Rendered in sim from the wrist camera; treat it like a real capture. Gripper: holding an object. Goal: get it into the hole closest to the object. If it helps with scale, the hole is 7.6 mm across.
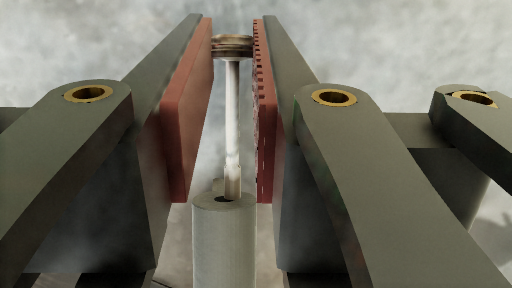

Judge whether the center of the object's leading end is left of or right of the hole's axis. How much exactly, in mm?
right, 2.8 mm
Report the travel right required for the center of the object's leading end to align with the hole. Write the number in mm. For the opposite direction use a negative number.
-2.8
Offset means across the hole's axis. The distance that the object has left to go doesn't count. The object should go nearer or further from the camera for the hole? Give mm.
Further, 2.1 mm.
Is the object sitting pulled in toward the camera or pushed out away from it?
Pulled in toward the camera, 2.1 mm.
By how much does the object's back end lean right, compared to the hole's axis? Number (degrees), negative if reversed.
0
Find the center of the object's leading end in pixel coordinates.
(232, 197)
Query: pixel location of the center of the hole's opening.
(224, 199)
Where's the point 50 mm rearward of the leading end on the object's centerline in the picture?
(232, 52)
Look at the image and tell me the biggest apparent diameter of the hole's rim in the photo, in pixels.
21 px
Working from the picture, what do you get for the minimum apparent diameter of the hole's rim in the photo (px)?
6 px
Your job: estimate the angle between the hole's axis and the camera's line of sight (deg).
72°
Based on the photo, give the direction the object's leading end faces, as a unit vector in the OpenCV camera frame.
[-0.01, 0.99, 0.17]
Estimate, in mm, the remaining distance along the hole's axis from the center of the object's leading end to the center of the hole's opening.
1.2 mm
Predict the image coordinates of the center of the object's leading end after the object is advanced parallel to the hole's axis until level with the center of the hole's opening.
(232, 200)
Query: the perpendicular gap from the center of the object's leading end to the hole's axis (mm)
3.5 mm
